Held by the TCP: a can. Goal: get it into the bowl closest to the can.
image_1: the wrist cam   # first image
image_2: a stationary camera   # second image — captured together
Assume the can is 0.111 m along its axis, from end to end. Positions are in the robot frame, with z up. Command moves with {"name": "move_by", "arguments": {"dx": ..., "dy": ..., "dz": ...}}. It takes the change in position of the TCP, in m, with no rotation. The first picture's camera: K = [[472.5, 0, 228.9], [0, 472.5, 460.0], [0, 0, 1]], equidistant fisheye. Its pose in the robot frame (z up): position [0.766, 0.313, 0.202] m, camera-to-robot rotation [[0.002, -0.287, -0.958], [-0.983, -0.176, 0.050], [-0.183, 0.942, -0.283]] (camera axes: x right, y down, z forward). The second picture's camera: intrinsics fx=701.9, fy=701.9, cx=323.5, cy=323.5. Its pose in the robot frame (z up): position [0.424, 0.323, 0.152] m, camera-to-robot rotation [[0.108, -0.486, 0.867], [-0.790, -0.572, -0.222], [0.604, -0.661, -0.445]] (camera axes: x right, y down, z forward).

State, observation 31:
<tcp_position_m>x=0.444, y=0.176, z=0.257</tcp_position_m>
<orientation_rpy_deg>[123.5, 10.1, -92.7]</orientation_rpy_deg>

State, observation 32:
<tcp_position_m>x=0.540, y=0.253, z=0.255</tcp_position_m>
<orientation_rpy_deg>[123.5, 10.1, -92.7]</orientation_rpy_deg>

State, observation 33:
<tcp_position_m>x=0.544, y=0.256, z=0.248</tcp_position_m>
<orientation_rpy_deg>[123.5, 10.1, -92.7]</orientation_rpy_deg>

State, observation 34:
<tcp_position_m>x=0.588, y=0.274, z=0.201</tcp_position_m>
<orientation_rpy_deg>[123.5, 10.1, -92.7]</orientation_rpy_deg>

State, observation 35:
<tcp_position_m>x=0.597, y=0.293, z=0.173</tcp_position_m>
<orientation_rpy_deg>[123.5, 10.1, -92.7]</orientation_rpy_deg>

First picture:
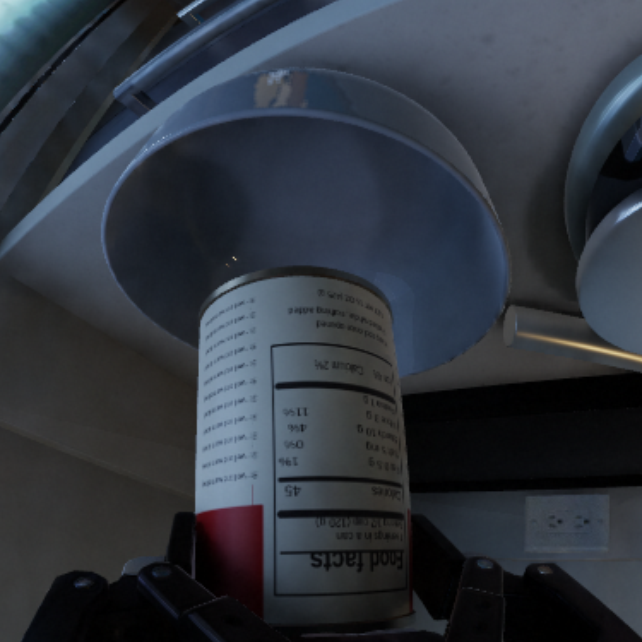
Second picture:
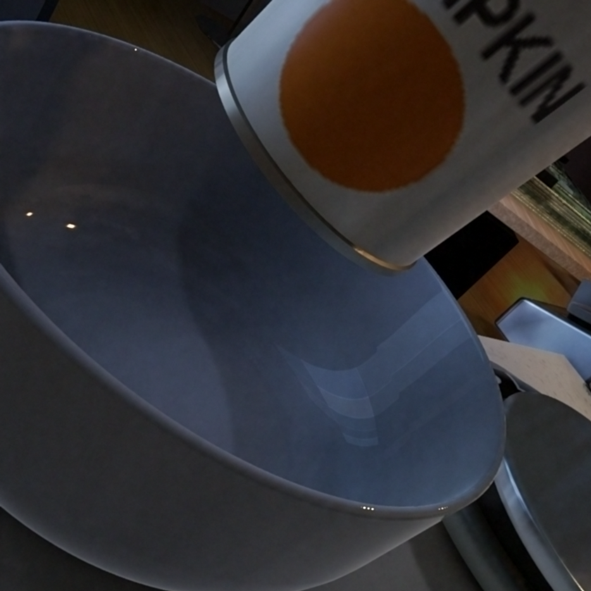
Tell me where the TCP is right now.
x=0.597, y=0.293, z=0.173

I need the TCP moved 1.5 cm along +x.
{"name": "move_by", "arguments": {"dx": 0.015, "dy": 0.000, "dz": 0.000}}

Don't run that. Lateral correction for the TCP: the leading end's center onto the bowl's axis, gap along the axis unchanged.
{"name": "move_by", "arguments": {"dx": -0.007, "dy": -0.001, "dz": 0.000}}
